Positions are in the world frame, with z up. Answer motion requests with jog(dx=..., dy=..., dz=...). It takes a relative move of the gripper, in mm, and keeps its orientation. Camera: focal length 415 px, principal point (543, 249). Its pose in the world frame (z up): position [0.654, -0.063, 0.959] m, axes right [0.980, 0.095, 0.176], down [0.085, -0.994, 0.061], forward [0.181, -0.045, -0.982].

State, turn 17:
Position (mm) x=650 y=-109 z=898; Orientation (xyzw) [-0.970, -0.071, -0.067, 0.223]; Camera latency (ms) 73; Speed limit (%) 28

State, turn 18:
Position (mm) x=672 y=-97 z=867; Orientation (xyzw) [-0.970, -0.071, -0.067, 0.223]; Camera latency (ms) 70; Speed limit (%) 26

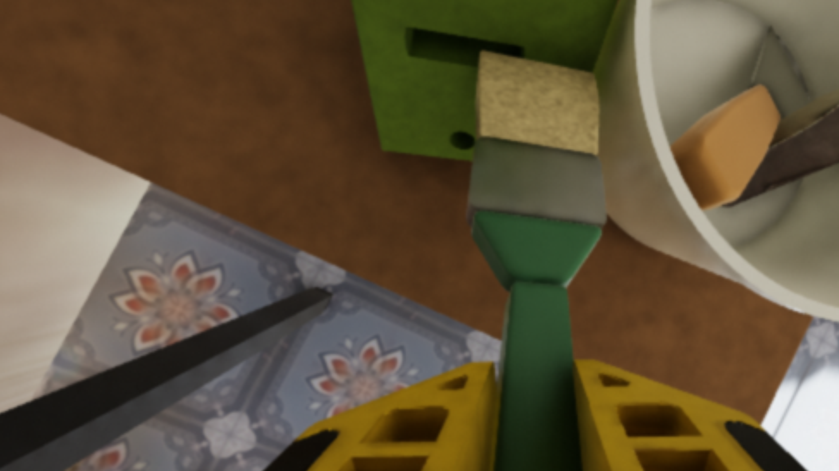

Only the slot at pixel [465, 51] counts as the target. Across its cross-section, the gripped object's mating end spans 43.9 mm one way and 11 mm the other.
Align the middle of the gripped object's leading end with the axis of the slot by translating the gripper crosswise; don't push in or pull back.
jog(dx=-27, dy=-3, dz=-4)
